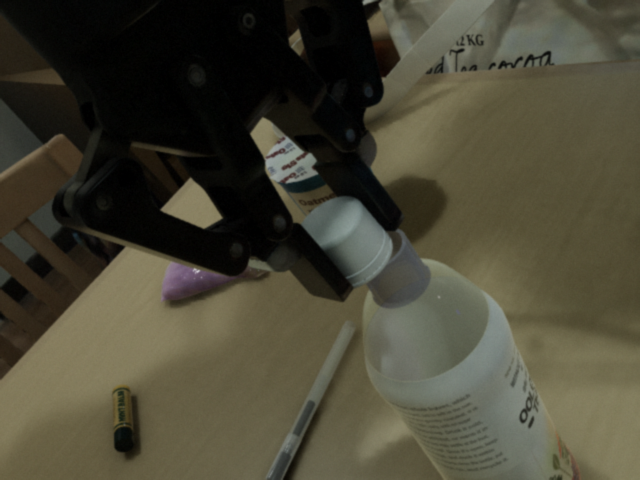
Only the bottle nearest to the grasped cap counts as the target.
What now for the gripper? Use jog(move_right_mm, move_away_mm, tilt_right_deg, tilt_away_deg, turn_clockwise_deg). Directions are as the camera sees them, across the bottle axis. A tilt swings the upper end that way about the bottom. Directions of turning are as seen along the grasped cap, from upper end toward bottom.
jog(8.8, 2.8, 4, -1, 0)
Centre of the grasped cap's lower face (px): (359, 260)
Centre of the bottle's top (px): (377, 248)
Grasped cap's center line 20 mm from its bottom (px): (334, 226)
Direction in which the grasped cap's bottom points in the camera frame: [0.52, 0.66, 0.54]
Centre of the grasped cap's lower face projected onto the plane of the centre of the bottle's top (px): (361, 263)
